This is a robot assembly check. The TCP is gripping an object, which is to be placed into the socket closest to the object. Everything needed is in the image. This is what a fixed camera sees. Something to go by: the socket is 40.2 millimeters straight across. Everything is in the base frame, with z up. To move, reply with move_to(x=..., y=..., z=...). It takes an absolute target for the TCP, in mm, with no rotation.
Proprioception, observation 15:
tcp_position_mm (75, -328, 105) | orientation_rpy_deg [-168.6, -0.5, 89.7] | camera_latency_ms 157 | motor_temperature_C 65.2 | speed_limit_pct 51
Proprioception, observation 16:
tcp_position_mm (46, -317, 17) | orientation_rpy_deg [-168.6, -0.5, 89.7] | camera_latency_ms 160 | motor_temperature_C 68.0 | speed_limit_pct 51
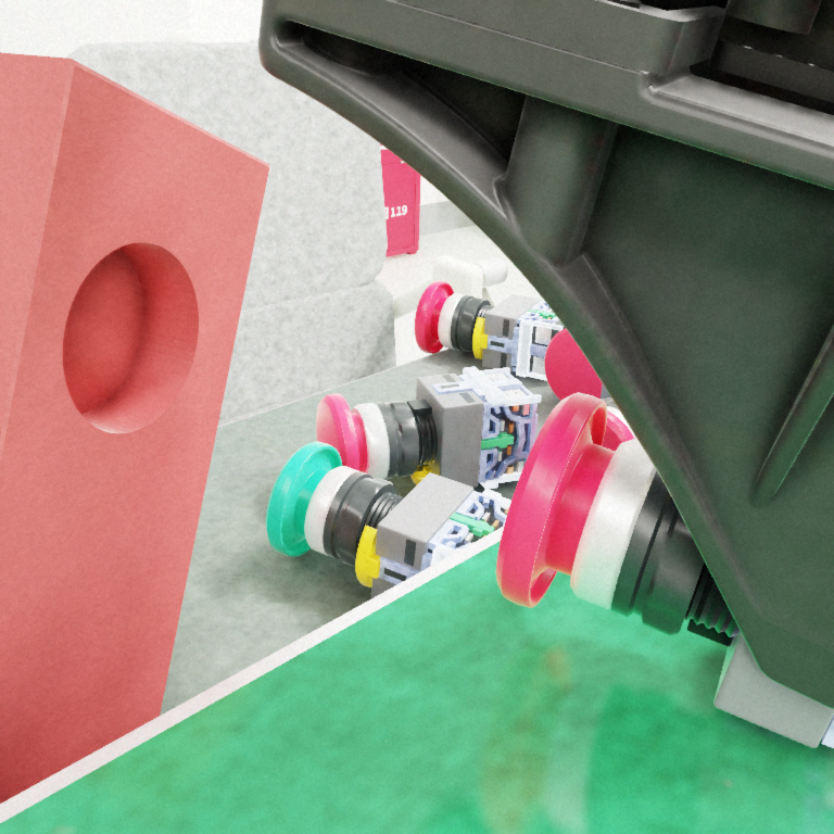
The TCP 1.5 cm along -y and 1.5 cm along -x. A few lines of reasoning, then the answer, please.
Now at (46, -317, 17)
Move by (-15, -15, 0)
x: 46 - 15 = 31
y: -317 - 15 = -332
z: 17 + 0 = 17
=> move_to(x=31, y=-332, z=17)
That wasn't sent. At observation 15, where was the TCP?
(75, -328, 105)
